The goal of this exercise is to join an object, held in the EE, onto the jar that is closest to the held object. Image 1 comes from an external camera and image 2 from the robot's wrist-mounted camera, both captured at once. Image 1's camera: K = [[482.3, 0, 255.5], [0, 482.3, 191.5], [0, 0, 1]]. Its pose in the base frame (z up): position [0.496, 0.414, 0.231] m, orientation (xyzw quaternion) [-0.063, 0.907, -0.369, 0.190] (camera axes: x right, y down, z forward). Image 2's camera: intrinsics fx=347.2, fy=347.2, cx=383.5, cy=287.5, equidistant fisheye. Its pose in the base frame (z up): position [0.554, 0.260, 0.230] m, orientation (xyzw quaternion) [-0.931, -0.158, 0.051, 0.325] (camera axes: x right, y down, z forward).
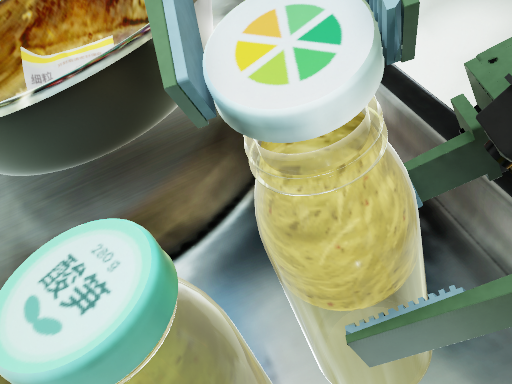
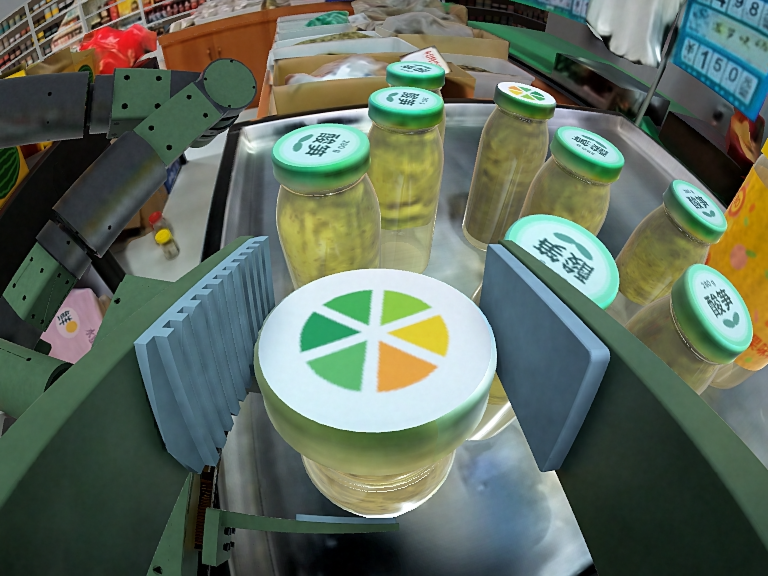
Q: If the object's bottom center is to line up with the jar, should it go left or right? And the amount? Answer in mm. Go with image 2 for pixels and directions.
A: 0 mm
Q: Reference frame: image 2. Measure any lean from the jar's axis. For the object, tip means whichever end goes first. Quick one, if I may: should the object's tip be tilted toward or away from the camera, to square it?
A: Away
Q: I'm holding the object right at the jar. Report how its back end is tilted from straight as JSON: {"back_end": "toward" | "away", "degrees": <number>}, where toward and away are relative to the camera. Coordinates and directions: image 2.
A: {"back_end": "away", "degrees": 16}
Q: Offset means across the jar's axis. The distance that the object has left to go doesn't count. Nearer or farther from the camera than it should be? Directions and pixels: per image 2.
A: farther
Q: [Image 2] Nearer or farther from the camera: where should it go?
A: nearer
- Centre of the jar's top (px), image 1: x=306, y=112
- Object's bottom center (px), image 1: x=295, y=72
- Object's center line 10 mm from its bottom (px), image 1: x=288, y=48
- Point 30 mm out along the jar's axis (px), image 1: x=282, y=28
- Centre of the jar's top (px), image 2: x=376, y=399
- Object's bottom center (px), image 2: x=375, y=372
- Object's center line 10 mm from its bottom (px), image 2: x=374, y=341
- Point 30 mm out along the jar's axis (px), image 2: x=374, y=346
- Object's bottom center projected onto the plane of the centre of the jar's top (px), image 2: x=376, y=396
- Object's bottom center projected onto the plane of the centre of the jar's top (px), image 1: x=306, y=114
